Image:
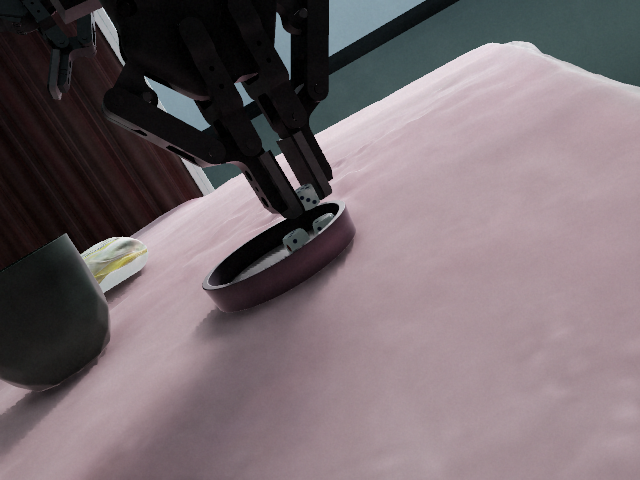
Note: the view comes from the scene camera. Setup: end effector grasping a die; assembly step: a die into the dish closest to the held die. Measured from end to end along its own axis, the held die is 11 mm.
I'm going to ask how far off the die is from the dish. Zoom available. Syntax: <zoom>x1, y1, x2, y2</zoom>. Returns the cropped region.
<zoom>110, 70, 460, 420</zoom>
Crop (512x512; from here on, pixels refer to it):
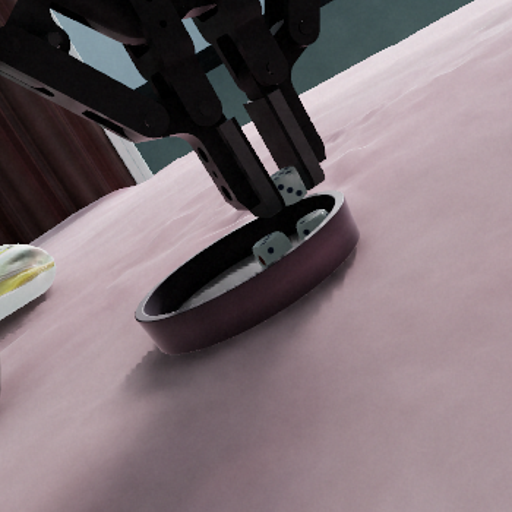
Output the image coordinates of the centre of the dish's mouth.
(238, 252)
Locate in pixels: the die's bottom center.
(294, 198)
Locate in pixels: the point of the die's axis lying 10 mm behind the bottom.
(282, 175)
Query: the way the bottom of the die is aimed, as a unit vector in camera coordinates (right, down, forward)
[0.43, 0.82, 0.38]
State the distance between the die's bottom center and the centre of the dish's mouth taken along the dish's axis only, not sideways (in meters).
0.0036 m
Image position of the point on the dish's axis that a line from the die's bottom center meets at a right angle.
(233, 243)
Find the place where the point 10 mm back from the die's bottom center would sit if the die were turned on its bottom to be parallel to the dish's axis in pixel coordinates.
(280, 174)
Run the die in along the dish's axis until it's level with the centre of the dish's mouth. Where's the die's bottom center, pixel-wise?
(298, 207)
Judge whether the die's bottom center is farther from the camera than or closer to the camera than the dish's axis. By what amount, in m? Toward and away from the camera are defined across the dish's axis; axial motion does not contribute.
Can't tell exactly from this view: somewhere between 0.0130 m farther and 0.0240 m farther. I'd look again from closer, or from another side.
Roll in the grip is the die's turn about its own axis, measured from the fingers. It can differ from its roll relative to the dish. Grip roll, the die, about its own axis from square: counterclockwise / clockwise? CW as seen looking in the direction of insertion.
clockwise
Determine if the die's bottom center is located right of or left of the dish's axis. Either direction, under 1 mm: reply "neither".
right
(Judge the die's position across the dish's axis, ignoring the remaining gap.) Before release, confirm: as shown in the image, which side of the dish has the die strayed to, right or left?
Right
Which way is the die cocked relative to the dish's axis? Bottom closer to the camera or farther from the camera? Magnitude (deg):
farther, 8°
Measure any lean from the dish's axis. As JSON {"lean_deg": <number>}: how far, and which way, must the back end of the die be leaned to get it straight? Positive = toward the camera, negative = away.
{"lean_deg": -8}
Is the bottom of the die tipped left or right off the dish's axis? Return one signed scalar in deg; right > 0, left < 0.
-2
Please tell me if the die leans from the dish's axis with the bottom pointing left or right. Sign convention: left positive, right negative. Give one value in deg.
2
